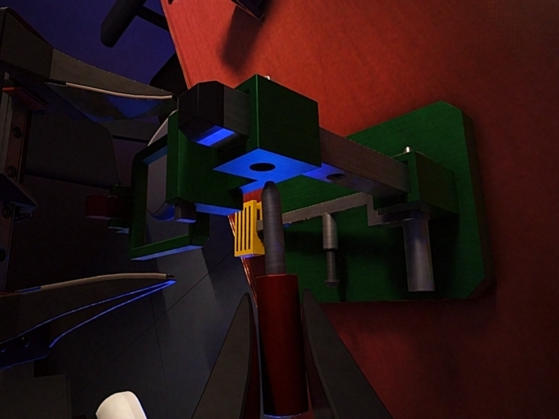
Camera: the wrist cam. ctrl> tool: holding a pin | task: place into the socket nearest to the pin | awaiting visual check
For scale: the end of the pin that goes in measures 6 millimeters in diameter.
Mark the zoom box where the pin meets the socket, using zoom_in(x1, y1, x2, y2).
zoom_in(140, 110, 330, 300)
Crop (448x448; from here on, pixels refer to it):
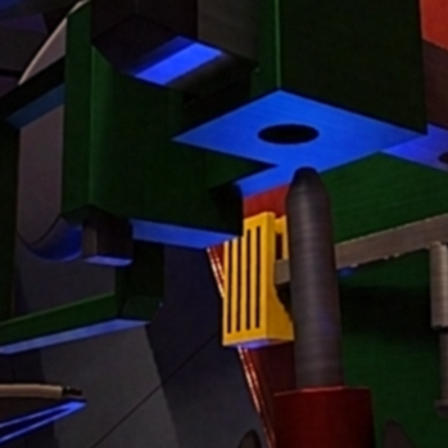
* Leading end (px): [305, 169]
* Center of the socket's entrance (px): [288, 133]
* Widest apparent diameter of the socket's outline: 49 px
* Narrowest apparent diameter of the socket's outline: 16 px
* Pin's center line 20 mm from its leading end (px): [316, 320]
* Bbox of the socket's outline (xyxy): [263, 124, 312, 140]
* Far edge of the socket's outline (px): [288, 141]
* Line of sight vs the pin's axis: 72°
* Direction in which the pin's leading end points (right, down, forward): [-0.07, -0.97, 0.24]
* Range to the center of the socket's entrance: 13.3 cm
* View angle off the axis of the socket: 71°
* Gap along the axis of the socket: 7.1 mm
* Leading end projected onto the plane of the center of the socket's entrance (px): [303, 117]
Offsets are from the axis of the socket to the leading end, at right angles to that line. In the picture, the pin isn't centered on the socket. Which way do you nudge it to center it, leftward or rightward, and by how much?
Leftward, 2.2 mm
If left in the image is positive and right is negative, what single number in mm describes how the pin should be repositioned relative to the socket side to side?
+2.2 mm
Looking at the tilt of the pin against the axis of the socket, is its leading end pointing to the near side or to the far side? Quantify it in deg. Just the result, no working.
1° to the far side
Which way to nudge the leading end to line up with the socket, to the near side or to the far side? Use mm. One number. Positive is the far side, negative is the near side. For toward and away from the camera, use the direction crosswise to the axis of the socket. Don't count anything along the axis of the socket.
6.1
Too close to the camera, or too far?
Too close.
